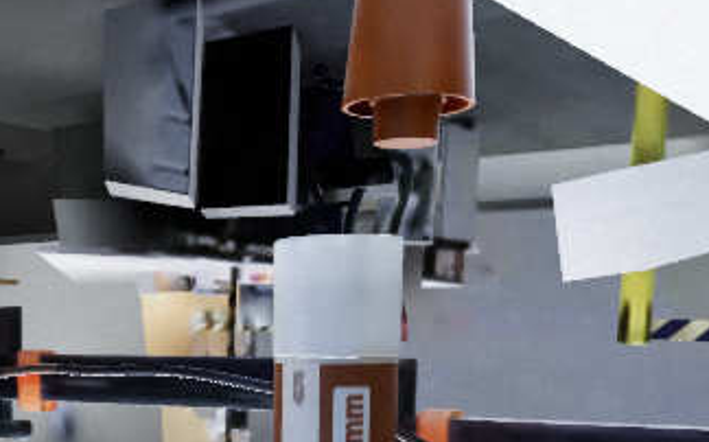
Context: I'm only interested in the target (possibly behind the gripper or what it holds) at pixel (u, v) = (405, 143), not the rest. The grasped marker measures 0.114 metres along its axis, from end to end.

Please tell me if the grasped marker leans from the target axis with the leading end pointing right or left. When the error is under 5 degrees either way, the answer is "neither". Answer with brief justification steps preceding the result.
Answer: Leading end at (338, 239)
20 mm back along its center line: (335, 380)
If it were straight, that would be at (332, 380)
The difference has a component of 2.6 px right
At about 7.12 px/mm, that's 2.6 / 7.12 = 0.4 mm
Its rear end leans asin(0.4 / 20) = 1° that way, so its leading end points left
Answer: neither
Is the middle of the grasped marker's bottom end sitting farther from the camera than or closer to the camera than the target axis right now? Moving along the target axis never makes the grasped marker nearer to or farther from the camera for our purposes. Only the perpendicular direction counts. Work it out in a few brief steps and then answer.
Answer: Leading end at (338, 239), target at (405, 143)
Gap along the axis ≈ 14.5 mm
Pushed straight on, it lands at (342, 134)
Its miss has a component of 11.3 px closer to the camera
Scale that way ≈ 1.19 px/mm
Offset = 11.3 / 1.19 = 9.5 mm
Answer: closer
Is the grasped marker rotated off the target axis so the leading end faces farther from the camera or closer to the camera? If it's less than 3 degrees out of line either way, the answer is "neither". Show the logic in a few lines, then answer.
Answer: If it were straight, the grasped marker would be seen about 85° from end-on
It's seen about 86° from end-on
Its rear end leans 86 - 85 = 1° farther from the camera, so its leading end points closer to the camera
Answer: neither
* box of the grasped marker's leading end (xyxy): [274, 233, 403, 244]
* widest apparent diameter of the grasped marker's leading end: 129 px
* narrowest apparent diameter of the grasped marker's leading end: 10 px
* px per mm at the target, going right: 7.1
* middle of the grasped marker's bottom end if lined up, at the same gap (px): (401, 244)
